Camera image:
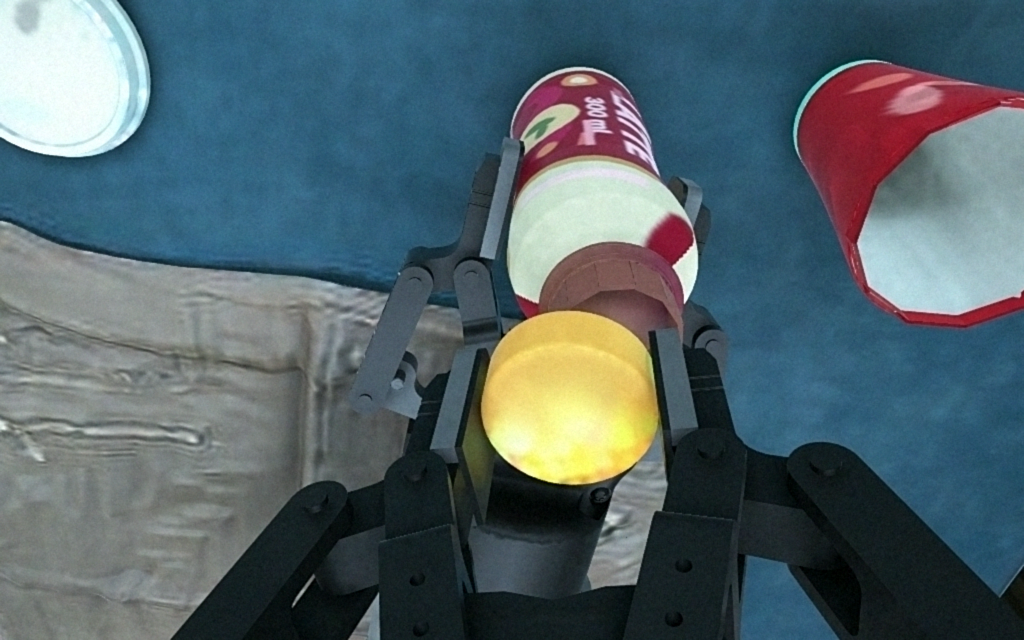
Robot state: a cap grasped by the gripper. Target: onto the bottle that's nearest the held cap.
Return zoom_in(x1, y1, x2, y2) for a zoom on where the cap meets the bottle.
zoom_in(420, 130, 770, 480)
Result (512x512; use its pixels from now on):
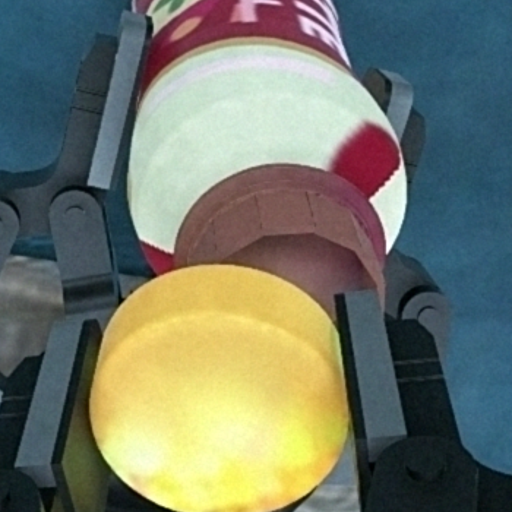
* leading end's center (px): [223, 360]
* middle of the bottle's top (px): [288, 311]
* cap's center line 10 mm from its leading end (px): [221, 398]
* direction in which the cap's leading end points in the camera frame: [0.09, -0.52, 0.85]
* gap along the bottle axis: 14 mm
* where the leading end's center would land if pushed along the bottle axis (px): [219, 313]
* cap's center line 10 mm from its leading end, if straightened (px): [226, 399]
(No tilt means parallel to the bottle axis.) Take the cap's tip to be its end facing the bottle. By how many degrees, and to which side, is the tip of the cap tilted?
4° to the right
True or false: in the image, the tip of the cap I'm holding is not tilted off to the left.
True
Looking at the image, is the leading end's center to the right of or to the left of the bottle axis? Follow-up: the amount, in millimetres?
12 mm left
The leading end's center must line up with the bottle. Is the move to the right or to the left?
right
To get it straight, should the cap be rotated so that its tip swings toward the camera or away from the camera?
Toward the camera
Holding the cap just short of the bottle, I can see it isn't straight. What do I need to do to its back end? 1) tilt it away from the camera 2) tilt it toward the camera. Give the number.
1
